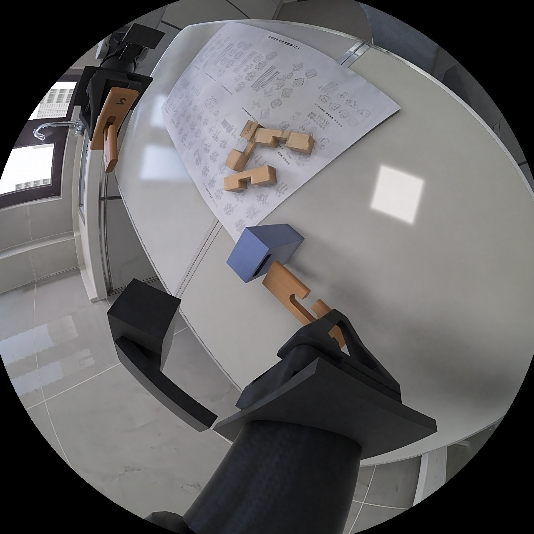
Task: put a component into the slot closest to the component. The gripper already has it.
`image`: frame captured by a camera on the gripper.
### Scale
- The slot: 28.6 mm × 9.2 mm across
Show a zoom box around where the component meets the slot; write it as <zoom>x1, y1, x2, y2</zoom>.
<zoom>230, 240, 350, 360</zoom>
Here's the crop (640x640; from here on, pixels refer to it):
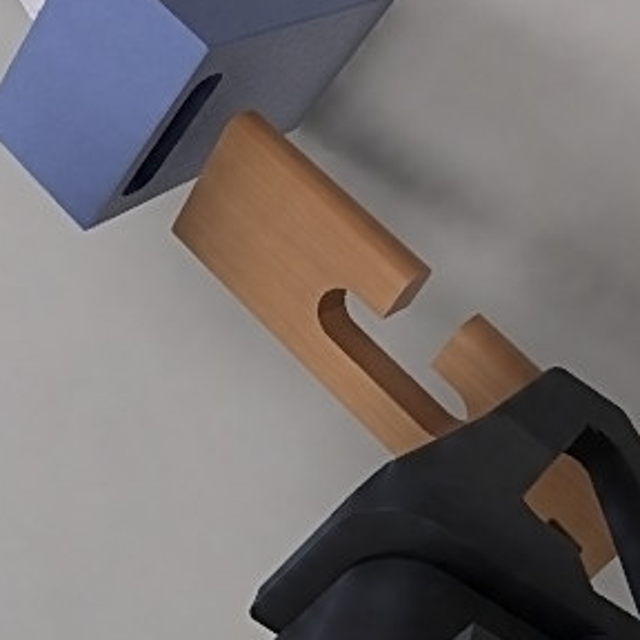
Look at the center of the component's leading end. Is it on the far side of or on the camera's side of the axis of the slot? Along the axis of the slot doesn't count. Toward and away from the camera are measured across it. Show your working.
Leading end at [214, 174], slot at [171, 136]
Gap along the axis ≈ 7.9 mm
Pushed straight in, it lands at [182, 143]
Its miss has a component of 12.8 px away from the camera
Scale that way ≈ 1.56 px/mm
Offset = 12.8 / 1.56 = 8.2 mm
=> far side
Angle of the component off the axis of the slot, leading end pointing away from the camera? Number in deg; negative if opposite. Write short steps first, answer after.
If it were straight, the component would be seen about 77° from end-on
It's seen about 65° from end-on
Its tail end leans 77 - 65 = 12° towards the camera, so its leading end points away from the camera
=> 12
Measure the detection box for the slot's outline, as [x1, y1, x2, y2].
[122, 73, 222, 195]
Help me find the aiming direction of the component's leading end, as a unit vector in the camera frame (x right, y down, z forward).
[-0.64, -0.61, 0.46]
